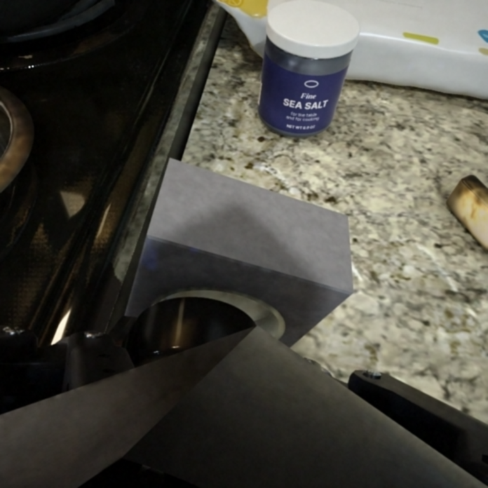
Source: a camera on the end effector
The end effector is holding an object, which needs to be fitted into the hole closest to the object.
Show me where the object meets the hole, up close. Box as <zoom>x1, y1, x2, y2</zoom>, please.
<zoom>40, 188, 340, 488</zoom>
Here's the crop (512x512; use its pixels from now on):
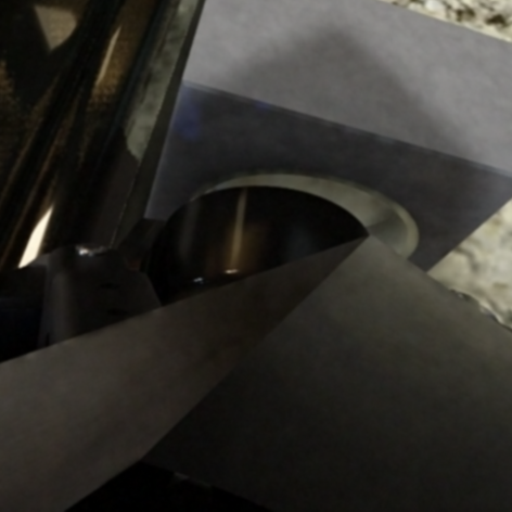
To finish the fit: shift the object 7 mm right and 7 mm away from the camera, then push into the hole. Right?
No. Swing the object's rear end 4° left and 8° away from the camera, pivoting on its leading end. Then make that move, and guide it straight in.
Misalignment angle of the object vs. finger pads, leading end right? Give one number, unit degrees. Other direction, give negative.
-1
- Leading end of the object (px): [268, 249]
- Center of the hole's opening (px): [301, 229]
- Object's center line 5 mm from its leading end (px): [266, 269]
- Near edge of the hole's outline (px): [312, 175]
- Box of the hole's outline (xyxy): [195, 174, 408, 274]
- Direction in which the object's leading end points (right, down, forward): [0.01, -0.70, 0.71]
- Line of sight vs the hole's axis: 64°
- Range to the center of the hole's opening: 17.2 cm
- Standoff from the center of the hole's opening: 9 mm
